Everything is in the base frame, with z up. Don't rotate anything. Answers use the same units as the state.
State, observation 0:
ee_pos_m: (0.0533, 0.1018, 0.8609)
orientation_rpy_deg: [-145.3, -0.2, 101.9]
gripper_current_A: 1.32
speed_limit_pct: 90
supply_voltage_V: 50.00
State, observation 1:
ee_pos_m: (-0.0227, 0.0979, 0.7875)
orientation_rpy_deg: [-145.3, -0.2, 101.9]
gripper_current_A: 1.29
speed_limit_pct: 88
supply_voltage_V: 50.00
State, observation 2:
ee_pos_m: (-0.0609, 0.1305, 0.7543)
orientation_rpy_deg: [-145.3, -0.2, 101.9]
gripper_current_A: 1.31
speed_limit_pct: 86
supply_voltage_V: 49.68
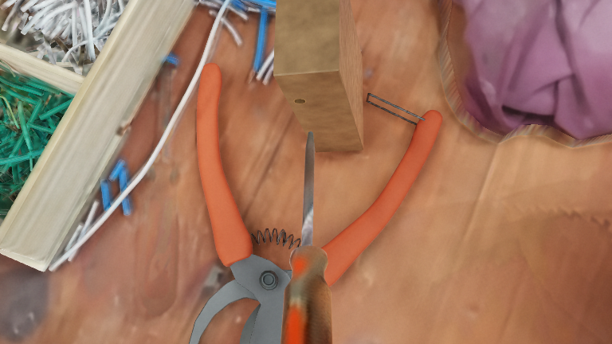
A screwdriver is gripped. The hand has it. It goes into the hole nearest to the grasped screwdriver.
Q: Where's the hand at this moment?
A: (-0.0609, 0.1305, 0.7543)
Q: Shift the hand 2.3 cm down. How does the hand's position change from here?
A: (0.0000, 0.0000, -0.0230)
